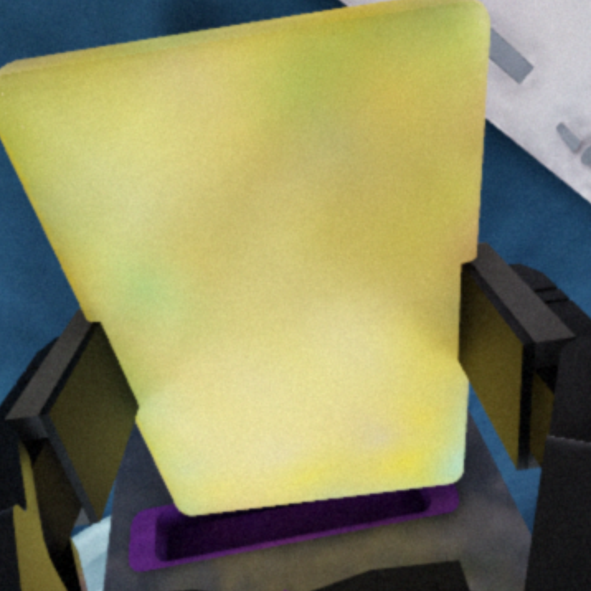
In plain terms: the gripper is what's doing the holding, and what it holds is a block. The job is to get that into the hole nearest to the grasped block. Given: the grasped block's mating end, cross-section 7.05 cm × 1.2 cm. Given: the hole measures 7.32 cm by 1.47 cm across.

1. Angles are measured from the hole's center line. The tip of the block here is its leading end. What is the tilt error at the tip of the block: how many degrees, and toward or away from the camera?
5° toward the camera
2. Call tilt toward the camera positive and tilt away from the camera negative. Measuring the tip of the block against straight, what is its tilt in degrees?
+5°
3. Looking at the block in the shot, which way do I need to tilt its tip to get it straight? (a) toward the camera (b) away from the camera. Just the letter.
b
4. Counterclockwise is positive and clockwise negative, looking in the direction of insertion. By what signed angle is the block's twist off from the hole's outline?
-5°
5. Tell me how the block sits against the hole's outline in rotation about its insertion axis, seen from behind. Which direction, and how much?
Clockwise, 5 degrees
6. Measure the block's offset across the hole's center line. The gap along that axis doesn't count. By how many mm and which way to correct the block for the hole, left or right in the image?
8.4 mm left
